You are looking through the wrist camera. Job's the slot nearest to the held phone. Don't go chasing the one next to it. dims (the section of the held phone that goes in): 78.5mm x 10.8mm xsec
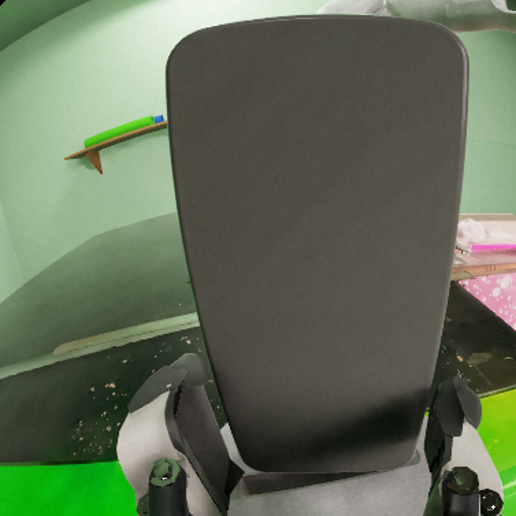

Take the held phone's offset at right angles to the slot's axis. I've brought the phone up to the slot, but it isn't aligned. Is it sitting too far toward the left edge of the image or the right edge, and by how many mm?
The right edge, 5 mm
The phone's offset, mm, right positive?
5 mm
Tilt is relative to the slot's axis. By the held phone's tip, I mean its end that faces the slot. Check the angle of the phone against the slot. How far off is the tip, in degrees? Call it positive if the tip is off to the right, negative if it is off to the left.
-3.4°
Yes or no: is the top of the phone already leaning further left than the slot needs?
no
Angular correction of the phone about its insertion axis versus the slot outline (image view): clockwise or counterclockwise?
counterclockwise
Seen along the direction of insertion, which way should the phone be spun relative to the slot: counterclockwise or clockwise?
It should be spun counterclockwise.
